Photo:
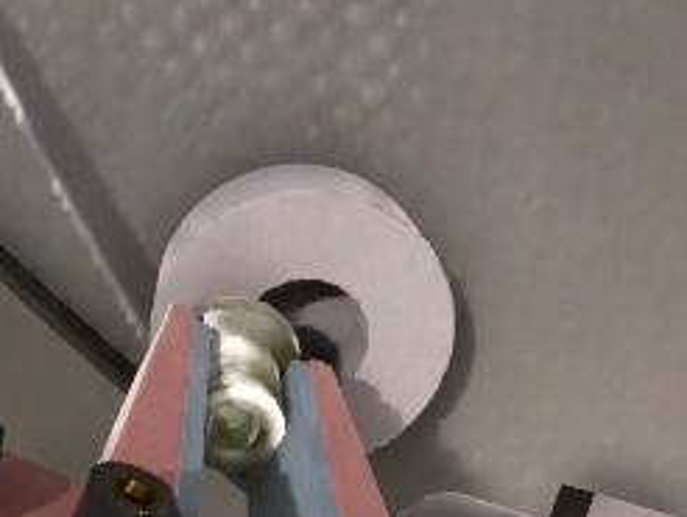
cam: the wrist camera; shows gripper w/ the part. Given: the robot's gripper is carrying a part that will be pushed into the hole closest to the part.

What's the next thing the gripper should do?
Move the part 13.7 mm right and 2.5 mm away from the camera. Then slide it straight in.
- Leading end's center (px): [232, 356]
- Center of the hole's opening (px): [304, 339]
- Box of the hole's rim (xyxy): [239, 279, 368, 396]
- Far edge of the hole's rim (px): [311, 397]
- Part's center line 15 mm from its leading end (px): [233, 393]
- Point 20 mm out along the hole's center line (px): [314, 384]
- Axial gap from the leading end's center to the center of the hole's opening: 8.9 mm
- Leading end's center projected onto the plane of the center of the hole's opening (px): [232, 337]
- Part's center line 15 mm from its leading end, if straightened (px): [233, 392]
